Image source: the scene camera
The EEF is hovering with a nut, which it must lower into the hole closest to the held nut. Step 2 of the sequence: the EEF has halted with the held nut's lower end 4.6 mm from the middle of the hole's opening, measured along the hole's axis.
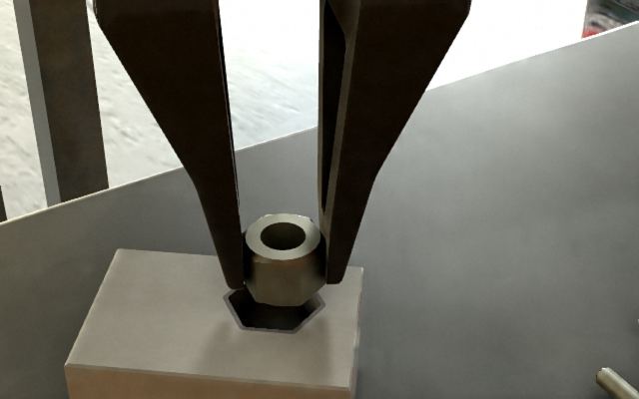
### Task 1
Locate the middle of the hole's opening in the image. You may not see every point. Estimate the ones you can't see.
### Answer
(274, 301)
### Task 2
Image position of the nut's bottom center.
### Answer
(283, 281)
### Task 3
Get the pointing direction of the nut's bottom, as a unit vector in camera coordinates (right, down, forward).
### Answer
[-0.01, 0.81, 0.58]
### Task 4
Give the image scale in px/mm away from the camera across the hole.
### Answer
2.8
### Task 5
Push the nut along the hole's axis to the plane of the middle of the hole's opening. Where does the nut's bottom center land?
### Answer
(283, 297)
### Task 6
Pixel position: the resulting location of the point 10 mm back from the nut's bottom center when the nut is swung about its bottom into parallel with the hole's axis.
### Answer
(283, 246)
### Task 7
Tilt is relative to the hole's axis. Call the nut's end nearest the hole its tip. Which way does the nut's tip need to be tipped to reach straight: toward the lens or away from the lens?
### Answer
Toward the lens, by 2°.
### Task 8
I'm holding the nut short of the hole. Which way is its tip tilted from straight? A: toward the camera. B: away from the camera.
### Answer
B
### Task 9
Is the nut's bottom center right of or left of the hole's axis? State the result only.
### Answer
right
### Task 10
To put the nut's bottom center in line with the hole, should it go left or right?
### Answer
left
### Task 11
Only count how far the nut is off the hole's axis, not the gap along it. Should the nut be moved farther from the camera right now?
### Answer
No
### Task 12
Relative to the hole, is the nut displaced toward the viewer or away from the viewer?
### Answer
Away from the viewer
